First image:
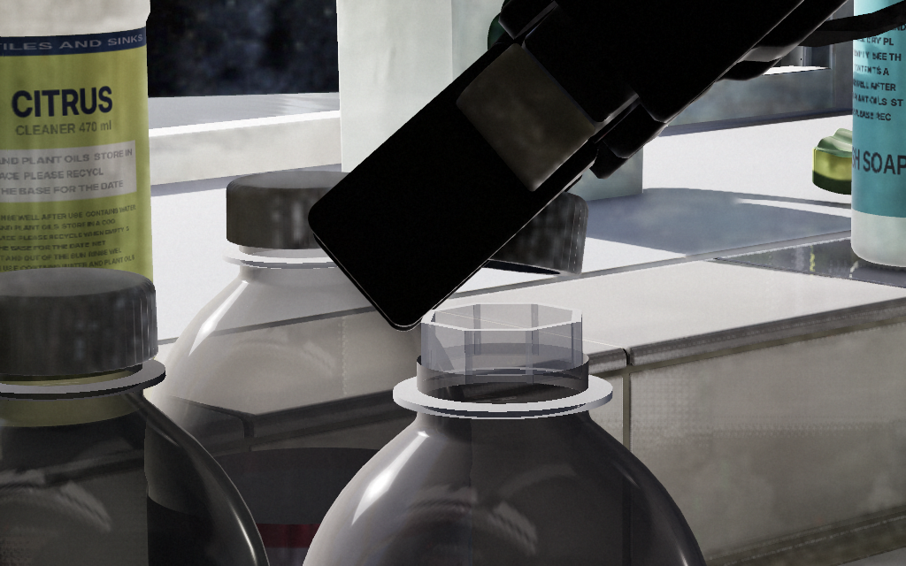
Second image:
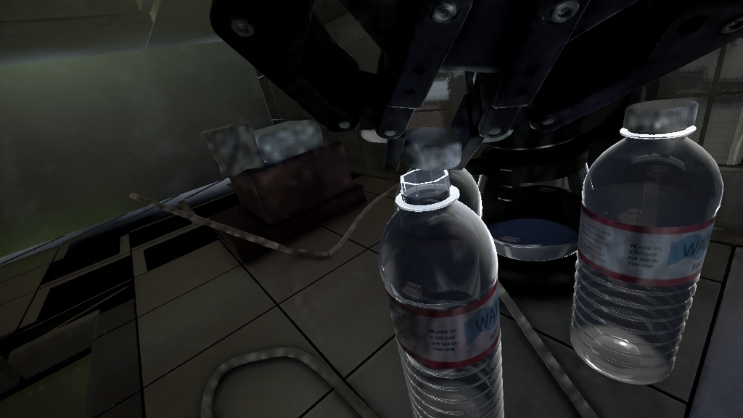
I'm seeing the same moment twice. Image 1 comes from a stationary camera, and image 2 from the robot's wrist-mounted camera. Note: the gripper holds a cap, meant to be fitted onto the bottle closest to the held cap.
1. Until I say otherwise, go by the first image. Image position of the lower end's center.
[479, 262]

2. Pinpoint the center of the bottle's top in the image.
[502, 315]

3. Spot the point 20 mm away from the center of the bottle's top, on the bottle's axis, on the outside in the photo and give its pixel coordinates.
[501, 178]

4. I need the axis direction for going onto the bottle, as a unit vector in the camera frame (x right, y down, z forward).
[0.01, 0.99, 0.17]

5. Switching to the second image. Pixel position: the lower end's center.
[428, 158]

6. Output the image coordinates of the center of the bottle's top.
[423, 175]

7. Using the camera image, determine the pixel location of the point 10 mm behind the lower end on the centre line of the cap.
[431, 138]

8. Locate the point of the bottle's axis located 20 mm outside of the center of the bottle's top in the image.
[418, 135]

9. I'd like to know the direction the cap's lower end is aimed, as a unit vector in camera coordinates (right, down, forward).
[0.00, 0.84, 0.54]

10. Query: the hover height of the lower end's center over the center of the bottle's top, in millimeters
7.1

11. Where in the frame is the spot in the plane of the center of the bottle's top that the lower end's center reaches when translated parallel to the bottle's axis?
[430, 171]

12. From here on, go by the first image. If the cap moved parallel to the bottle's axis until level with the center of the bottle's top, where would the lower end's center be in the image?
[479, 310]

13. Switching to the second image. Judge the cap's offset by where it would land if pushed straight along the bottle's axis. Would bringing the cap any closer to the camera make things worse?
No

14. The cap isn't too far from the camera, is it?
Yes, it is.

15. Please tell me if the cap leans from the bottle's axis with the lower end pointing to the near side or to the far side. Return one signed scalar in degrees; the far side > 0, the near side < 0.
7

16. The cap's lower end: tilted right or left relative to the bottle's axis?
left
